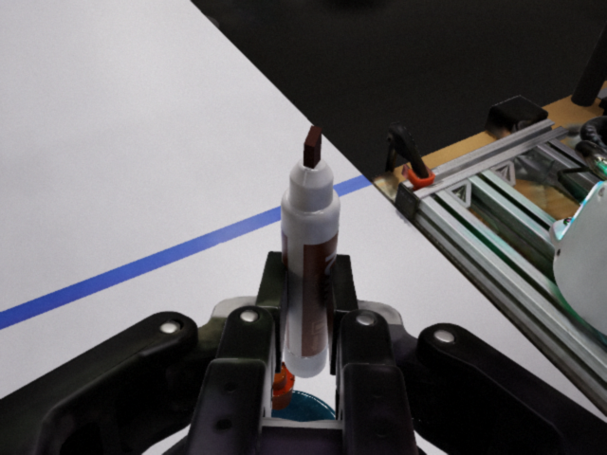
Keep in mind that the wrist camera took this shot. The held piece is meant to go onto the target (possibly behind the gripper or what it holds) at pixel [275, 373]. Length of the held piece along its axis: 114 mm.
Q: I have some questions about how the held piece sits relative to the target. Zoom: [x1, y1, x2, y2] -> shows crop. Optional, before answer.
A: [210, 280, 370, 440]
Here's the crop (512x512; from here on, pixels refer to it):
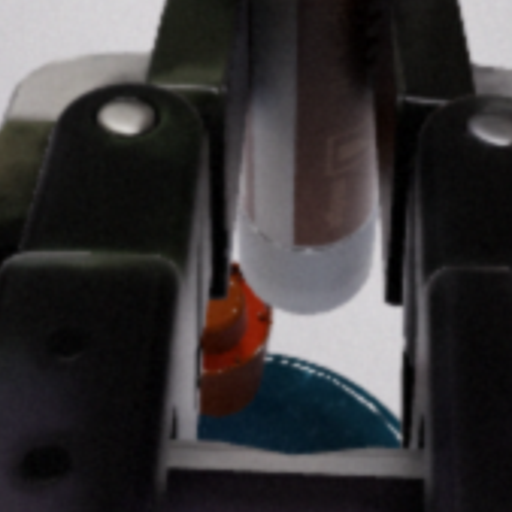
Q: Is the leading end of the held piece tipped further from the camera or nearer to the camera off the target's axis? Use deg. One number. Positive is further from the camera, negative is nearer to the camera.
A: -2
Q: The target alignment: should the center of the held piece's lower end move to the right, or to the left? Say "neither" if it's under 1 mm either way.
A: left
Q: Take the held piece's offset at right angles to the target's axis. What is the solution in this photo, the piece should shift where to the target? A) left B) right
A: A
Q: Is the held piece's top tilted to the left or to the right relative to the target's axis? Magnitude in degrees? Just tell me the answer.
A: right, 1°
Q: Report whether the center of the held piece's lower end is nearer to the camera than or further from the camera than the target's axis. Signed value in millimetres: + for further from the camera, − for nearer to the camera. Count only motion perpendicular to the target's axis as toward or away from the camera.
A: -9.3
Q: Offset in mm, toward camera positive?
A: 9.3 mm
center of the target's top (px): (210, 298)
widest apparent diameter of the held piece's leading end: 136 px
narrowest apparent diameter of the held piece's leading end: 123 px
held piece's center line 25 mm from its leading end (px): (309, 149)
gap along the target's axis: 30.7 mm
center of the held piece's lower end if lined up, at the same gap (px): (199, 197)
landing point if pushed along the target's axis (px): (305, 350)
